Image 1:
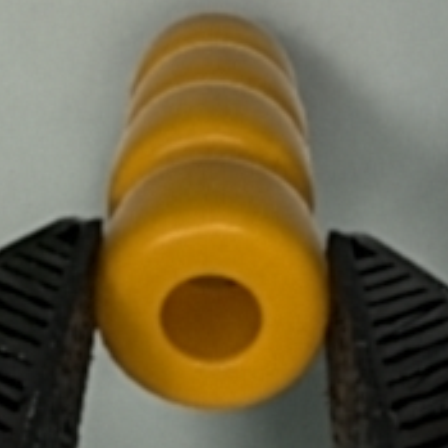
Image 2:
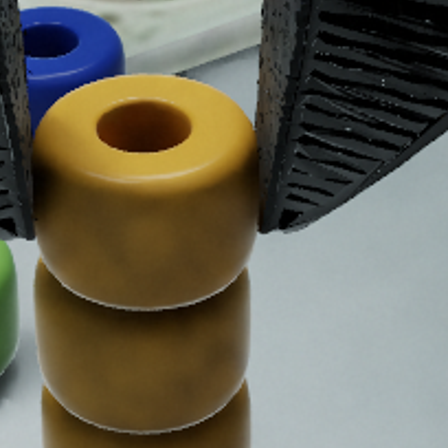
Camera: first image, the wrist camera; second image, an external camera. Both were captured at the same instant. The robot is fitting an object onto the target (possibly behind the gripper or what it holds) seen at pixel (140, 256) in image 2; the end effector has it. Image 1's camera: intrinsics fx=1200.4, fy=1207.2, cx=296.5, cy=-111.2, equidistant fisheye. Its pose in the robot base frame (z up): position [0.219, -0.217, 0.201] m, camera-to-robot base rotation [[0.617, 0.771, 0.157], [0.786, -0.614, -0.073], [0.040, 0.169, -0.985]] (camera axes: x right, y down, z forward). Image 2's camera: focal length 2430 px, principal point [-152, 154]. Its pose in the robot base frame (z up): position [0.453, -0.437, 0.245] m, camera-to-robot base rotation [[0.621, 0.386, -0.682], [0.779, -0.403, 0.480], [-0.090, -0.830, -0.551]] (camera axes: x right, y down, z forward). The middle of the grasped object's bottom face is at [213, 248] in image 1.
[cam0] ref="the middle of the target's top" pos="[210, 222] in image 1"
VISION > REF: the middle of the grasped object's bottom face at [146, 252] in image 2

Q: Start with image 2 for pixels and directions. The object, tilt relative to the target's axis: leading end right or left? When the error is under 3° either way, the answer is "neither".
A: neither
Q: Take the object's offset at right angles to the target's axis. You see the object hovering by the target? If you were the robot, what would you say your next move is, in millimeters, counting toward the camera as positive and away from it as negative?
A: -2.5 mm
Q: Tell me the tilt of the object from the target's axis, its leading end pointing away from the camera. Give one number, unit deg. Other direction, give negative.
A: 0
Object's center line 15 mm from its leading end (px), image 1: [211, 303]
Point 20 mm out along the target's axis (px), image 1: [205, 296]
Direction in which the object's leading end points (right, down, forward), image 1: [-0.05, -0.16, 0.99]
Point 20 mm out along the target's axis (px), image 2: [136, 125]
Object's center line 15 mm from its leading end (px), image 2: [144, 153]
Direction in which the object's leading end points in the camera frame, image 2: [0.08, 0.83, 0.55]
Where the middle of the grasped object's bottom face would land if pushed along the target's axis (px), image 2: [146, 267]
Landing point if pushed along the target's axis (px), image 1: [214, 239]
